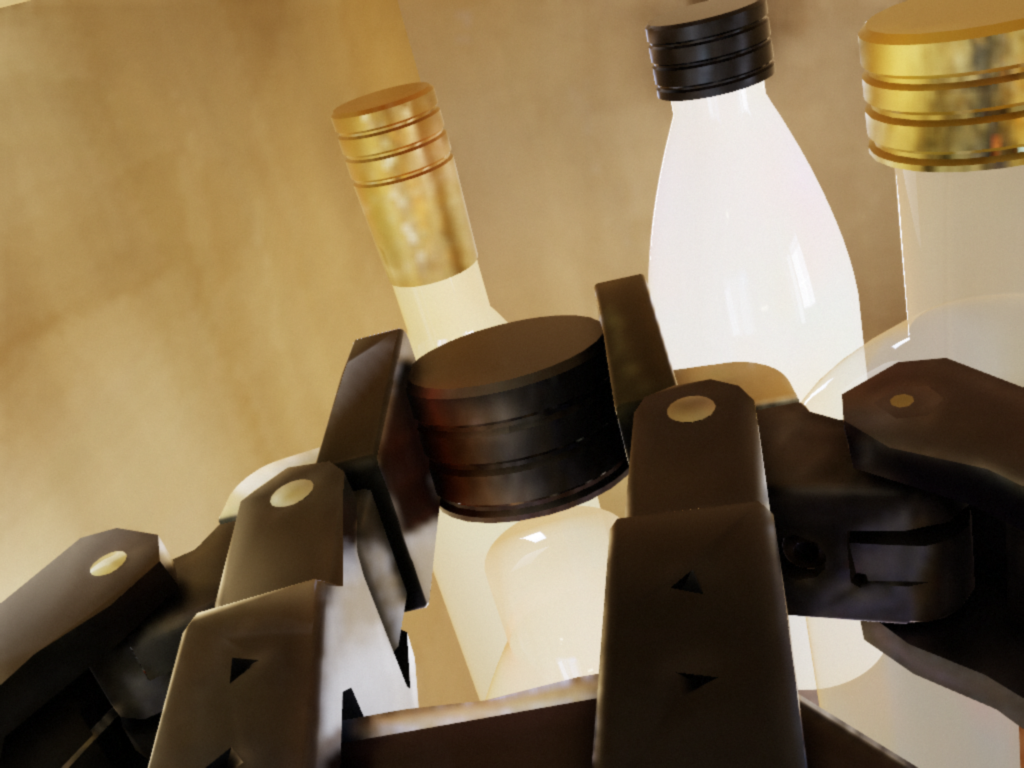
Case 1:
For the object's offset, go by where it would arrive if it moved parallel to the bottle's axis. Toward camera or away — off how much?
15.4 mm toward the camera.

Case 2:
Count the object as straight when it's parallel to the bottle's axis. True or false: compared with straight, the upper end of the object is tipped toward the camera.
False

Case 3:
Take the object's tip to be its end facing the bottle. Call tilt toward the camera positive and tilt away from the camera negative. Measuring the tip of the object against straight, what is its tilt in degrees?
+8°
